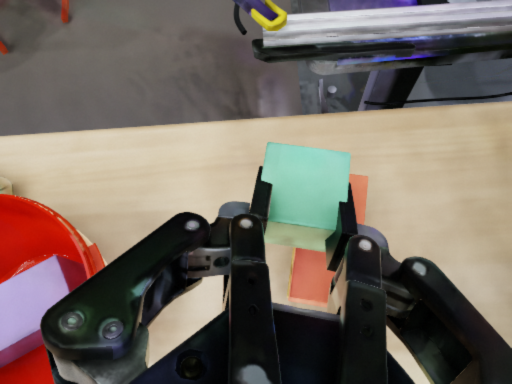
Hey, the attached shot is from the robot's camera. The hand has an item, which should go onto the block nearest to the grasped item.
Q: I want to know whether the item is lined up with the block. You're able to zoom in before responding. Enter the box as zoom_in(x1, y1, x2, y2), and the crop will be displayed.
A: zoom_in(170, 80, 420, 330)
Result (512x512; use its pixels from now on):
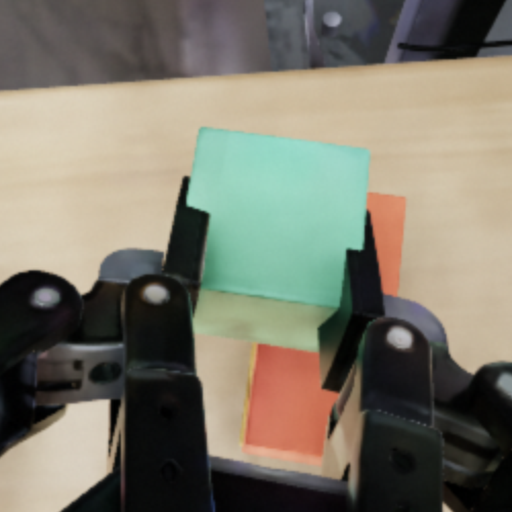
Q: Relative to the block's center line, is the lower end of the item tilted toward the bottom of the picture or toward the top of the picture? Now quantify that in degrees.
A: down, 1°
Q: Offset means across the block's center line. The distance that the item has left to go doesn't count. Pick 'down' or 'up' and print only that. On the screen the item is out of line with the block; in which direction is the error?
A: up
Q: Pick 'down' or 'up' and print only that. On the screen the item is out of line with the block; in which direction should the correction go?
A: down
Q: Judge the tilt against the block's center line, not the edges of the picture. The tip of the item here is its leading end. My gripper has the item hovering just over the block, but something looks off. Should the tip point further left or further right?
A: Further right.
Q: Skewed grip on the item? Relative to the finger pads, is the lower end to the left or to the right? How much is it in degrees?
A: right, 3°
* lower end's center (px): [254, 272]
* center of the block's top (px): [329, 314]
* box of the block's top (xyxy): [244, 179, 407, 468]
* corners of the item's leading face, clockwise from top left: [192, 196], [334, 217], [322, 354], [170, 330]
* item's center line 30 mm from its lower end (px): [269, 229]
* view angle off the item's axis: 19°
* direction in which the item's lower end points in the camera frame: [-0.01, 0.36, 0.93]
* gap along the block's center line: 26.7 mm
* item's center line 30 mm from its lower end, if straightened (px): [260, 232]
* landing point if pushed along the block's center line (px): [251, 299]
